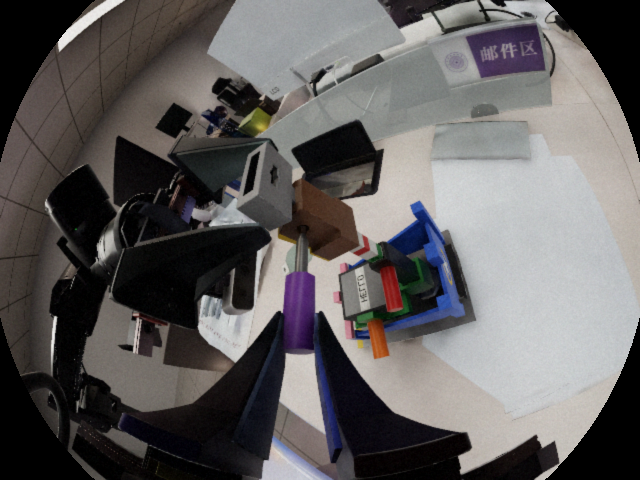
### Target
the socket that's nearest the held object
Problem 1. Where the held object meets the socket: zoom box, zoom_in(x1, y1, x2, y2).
zoom_in(240, 200, 340, 300)
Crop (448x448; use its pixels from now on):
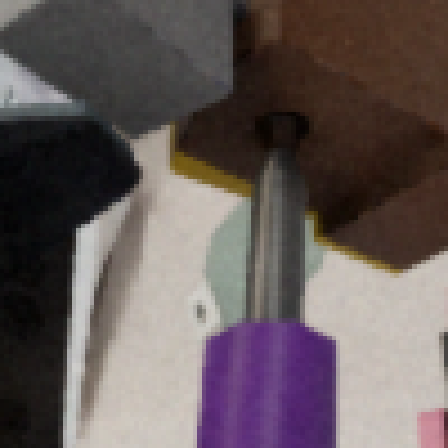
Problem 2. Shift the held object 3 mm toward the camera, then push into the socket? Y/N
No. Swing the held object's tail end 4 degrees right and 7 degrees away from the camera, pivoting on its leading end. Then make that move, and push it straight in.
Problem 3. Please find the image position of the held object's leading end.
(281, 154)
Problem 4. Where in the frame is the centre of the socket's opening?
(282, 132)
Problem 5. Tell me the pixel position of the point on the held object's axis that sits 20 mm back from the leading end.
(275, 280)
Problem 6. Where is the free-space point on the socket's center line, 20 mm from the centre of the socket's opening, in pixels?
(288, 268)
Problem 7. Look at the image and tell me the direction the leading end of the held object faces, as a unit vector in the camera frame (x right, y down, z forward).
[-0.01, -0.78, 0.63]
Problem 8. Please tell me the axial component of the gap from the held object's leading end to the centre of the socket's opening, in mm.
1
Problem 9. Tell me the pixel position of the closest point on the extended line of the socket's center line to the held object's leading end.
(282, 139)
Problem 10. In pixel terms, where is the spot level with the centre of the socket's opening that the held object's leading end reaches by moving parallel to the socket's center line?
(281, 147)
